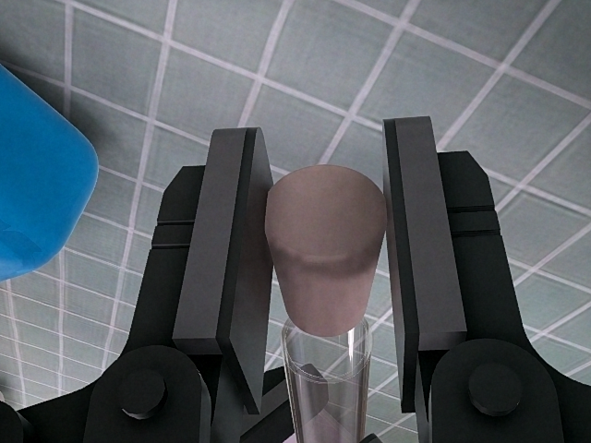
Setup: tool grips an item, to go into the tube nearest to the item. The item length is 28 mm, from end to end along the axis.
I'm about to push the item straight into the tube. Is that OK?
Yes. It's lined up and straight, so slide it straight in.
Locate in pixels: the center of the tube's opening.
(326, 337)
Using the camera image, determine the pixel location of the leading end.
(325, 302)
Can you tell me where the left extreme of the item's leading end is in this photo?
(284, 303)
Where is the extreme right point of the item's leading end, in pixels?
(367, 301)
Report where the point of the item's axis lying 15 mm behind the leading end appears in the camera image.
(325, 255)
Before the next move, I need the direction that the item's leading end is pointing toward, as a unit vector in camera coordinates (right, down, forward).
[0.05, 0.63, 0.78]
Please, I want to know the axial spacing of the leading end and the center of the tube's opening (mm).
14.2 mm
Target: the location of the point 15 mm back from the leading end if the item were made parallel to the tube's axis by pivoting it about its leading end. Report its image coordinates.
(324, 256)
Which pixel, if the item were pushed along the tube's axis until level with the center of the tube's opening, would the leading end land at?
(327, 337)
